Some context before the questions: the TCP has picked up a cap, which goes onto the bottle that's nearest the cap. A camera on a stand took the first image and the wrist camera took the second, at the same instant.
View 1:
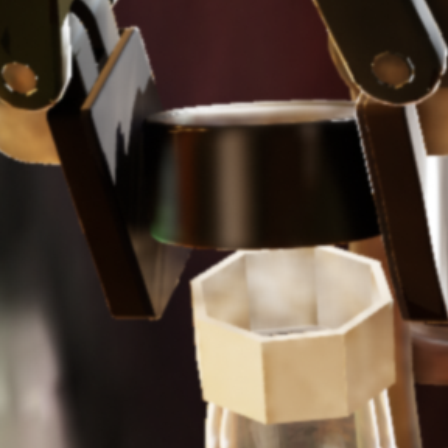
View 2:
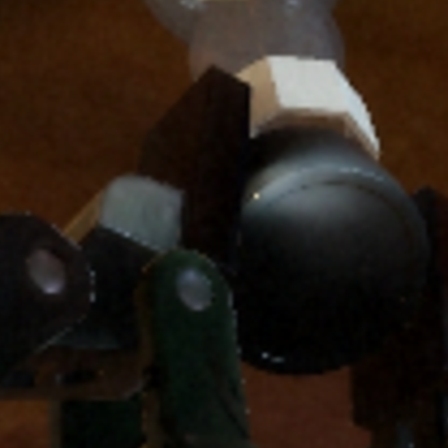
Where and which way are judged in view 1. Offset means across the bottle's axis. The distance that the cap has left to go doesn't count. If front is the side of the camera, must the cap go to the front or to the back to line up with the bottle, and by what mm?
To the back, 2 mm.
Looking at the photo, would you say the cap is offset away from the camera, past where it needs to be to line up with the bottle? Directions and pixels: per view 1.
No
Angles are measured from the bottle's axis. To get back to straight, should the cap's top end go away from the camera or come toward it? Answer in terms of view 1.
Toward
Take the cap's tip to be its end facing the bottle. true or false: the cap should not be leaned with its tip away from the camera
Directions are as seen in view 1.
false
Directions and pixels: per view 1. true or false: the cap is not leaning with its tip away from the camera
true
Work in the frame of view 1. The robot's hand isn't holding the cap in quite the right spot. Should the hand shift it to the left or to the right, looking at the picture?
It should shift it to the right.
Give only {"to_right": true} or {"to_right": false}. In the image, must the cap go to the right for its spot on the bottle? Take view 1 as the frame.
{"to_right": true}
